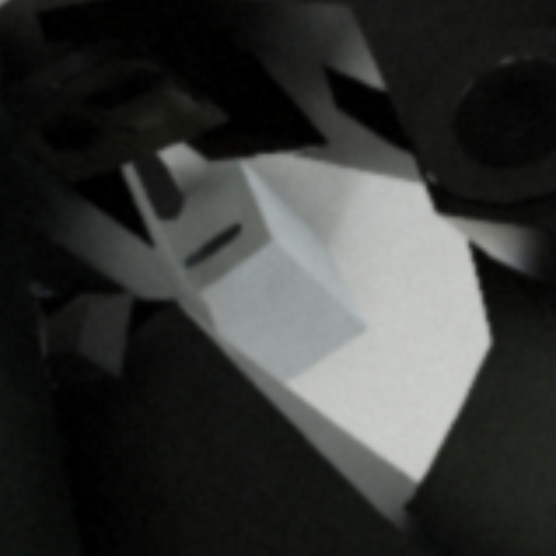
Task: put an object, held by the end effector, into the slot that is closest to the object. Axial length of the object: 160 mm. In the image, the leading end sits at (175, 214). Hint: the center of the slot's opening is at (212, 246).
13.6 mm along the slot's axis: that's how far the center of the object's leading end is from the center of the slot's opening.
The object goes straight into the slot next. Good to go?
No. Tilt the object's rear end 4° away from the camera, pivoting on its leading end. Move the object 2.2 mm away from the camera. Then slide it straight in.

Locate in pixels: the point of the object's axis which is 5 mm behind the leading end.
(160, 200)

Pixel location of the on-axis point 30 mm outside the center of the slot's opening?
(117, 160)

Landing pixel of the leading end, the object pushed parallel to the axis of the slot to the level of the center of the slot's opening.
(216, 251)
